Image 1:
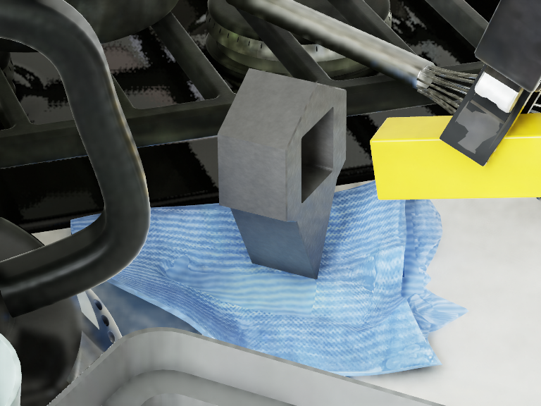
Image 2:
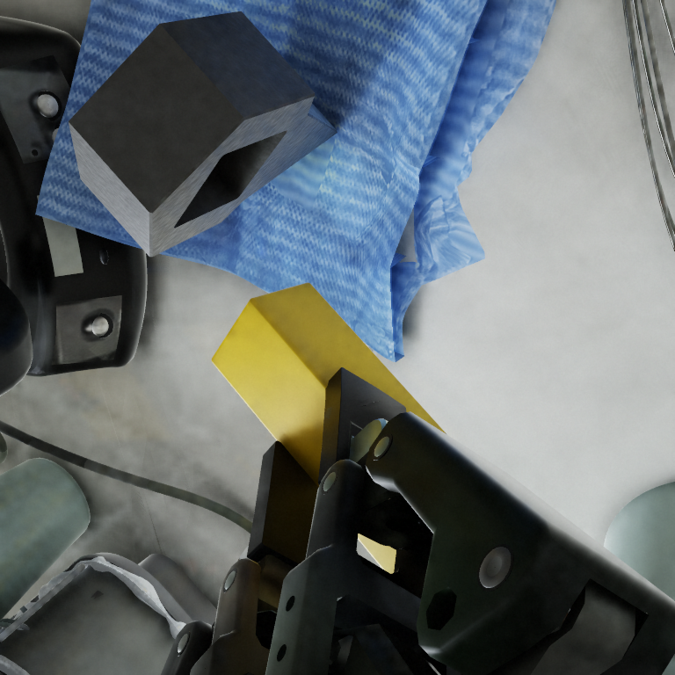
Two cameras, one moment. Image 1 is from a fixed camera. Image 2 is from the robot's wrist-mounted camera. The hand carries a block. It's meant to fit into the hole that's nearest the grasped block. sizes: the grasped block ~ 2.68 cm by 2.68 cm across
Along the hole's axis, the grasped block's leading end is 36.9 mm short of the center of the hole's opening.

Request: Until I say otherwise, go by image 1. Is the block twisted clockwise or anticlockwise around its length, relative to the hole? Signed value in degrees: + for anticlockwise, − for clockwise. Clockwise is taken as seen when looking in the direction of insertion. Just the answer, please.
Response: -5
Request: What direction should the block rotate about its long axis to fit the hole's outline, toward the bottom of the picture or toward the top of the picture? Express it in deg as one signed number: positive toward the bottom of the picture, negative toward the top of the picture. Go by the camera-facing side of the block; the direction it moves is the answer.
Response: 5
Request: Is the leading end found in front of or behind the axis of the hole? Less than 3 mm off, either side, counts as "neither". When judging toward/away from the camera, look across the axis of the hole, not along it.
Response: In front
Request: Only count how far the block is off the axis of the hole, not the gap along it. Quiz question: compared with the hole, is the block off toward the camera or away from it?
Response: Toward it
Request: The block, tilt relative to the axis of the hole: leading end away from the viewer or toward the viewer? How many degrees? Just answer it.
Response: Toward, 2°
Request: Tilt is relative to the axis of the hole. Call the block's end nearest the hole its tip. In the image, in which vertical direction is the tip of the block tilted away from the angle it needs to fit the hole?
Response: Down
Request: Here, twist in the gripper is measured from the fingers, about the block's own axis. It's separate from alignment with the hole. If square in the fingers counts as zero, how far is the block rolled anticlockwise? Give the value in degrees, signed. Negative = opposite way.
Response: 8
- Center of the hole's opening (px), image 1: x=317, y=154
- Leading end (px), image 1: x=382, y=158
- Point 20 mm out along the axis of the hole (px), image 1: x=359, y=164
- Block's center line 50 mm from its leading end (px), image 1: x=499, y=155
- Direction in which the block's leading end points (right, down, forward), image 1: [-0.94, 0.02, 0.35]
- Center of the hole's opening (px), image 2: x=231, y=178
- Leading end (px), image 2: x=259, y=319
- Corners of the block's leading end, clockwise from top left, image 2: x=249, y=296, x=309, y=280, x=268, y=339, x=208, y=360
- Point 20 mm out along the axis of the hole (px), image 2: x=276, y=229
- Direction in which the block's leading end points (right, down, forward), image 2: [-0.64, -0.72, 0.26]
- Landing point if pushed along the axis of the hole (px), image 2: x=176, y=226
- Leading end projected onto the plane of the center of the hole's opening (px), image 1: x=301, y=140
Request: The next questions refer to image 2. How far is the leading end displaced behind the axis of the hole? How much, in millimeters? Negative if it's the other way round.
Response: -0.9
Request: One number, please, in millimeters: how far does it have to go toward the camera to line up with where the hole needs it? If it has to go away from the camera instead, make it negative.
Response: -0.9 mm
